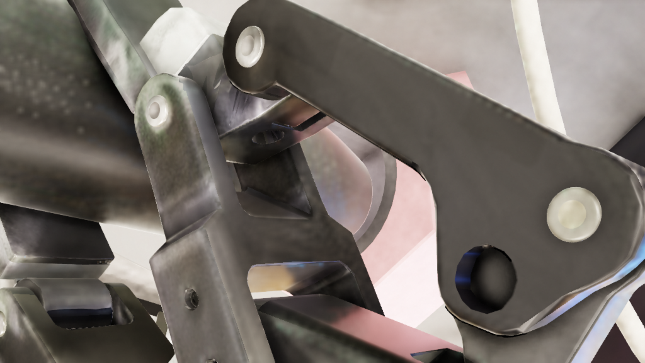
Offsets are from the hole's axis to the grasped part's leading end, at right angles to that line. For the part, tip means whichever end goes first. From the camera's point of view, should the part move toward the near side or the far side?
Toward the far side.
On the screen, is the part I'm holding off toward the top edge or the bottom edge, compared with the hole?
bottom
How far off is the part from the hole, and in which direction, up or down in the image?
2.9 mm down
